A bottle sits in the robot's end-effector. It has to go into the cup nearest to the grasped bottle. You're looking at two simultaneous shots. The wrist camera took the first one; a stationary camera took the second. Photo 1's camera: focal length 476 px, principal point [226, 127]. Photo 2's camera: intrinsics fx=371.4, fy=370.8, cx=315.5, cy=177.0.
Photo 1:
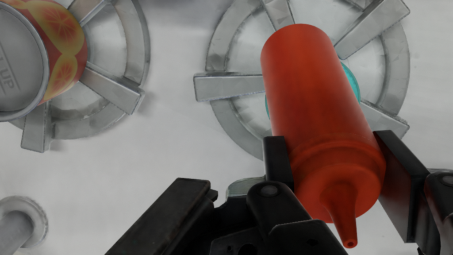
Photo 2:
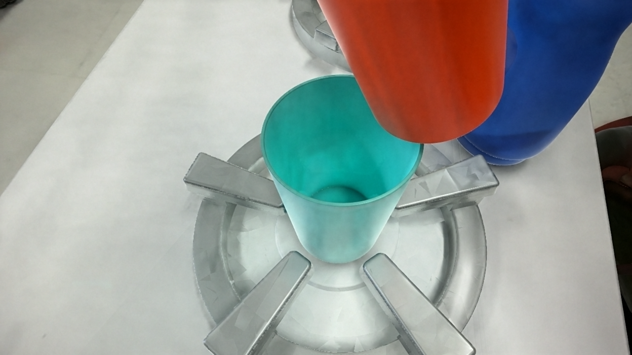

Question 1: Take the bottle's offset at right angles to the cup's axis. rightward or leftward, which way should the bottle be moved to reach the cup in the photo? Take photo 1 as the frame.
rightward

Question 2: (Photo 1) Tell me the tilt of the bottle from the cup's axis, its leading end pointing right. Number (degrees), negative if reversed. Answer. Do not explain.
-7

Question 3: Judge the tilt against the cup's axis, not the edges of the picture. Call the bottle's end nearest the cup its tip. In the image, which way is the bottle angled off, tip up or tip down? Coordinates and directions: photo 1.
Tip up

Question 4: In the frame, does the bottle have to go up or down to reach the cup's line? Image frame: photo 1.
It has to go down in the frame.

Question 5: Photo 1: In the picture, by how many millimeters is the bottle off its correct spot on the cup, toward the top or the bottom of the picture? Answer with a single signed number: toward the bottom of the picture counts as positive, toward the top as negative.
-23.6 mm
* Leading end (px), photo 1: [296, 57]
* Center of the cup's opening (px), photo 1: [312, 100]
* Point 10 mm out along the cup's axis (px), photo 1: [313, 105]
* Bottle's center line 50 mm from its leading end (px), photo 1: [315, 119]
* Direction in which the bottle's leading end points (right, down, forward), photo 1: [-0.03, -0.59, 0.80]
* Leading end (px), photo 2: [432, 87]
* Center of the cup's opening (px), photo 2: [341, 132]
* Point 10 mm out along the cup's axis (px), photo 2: [342, 110]
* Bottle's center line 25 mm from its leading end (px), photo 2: [419, 18]
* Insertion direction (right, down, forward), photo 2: [0.03, 0.50, 0.87]
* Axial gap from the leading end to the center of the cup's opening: 11.8 mm
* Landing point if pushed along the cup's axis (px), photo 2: [423, 115]
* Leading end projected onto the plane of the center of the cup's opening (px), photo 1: [295, 53]

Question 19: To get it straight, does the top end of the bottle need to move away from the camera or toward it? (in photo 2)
Away

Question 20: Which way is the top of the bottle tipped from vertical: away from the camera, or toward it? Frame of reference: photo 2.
toward
